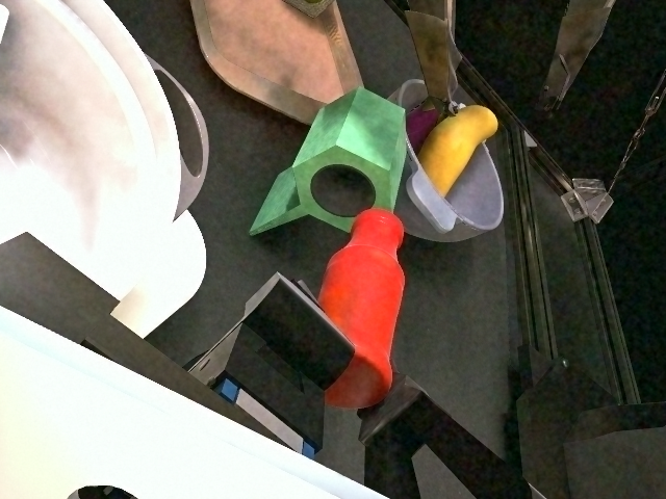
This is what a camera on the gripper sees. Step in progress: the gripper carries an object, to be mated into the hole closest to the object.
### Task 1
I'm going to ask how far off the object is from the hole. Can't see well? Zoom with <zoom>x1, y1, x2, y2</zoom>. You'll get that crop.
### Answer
<zoom>210, 90, 540, 420</zoom>
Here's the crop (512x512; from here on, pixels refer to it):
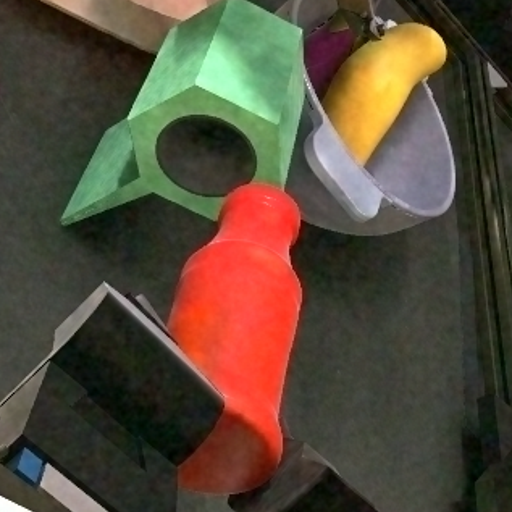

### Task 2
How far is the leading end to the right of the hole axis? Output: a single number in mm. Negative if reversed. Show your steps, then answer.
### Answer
Leading end at (261, 214), hole at (205, 157)
Gap along the axis ≈ 19.7 mm
Pushed straight in, it lands at (272, 167)
Its miss has a component of 66.9 px right
Scale that way ≈ 3.52 px/mm
Offset = 66.9 / 3.52 = 19.0 mm
=> 19.0

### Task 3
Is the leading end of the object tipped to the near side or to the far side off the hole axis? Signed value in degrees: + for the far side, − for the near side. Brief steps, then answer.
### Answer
Leading end at (261, 214)
50 mm back along its center line: (223, 351)
If it were straight, that would be at (224, 363)
The difference has a component of 11.3 px to the near side
At about 2.73 px/mm, that's 11.3 / 2.73 = 4.1 mm
Its back end leans asin(4.1 / 50) = 5° that way, so its leading end points to the far side
=> 5

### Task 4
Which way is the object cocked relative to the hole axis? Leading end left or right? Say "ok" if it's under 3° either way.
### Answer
ok

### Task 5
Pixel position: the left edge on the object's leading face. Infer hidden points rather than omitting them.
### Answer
(223, 202)

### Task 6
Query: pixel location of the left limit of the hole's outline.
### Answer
(159, 144)

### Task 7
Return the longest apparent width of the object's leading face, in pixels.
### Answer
80 px

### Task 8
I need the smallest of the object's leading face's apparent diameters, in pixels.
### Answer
62 px

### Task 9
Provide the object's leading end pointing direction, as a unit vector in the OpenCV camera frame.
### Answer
[0.23, -0.63, 0.74]
